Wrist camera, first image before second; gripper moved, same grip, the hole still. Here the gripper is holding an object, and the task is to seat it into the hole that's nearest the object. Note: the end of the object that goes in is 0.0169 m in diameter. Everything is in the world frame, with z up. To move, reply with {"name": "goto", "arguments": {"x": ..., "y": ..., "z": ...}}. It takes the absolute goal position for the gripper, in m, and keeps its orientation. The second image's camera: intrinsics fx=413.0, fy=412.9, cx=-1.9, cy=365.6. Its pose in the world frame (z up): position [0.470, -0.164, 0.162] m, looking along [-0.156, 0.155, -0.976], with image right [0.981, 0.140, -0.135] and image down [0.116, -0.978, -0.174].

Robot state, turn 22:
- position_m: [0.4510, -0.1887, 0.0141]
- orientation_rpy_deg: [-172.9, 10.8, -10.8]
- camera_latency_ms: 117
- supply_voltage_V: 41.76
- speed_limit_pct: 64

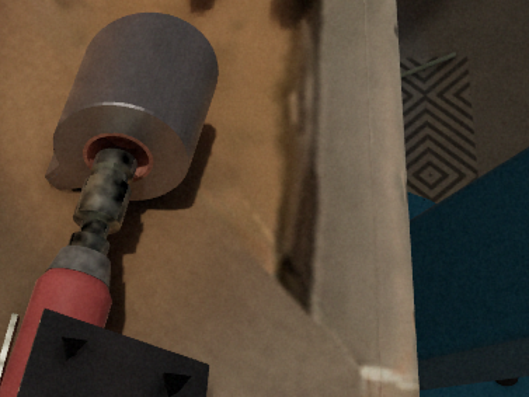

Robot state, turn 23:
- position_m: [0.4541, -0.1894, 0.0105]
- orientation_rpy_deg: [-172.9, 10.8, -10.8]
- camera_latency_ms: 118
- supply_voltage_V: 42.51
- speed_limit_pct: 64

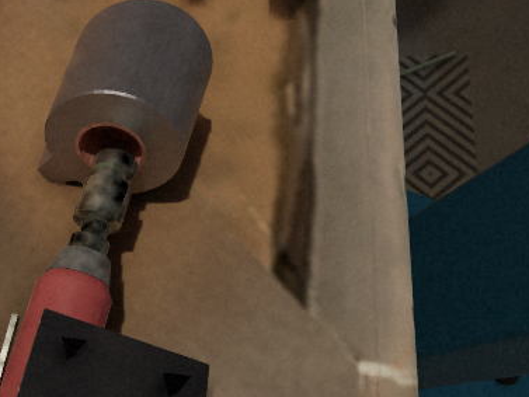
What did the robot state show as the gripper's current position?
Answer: [0.4541, -0.1894, 0.0105]
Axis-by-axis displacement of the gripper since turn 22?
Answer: [0.0031, -0.0007, -0.0036]
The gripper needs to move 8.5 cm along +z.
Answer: {"name": "goto", "arguments": {"x": 0.4541, "y": -0.1894, "z": 0.0955}}
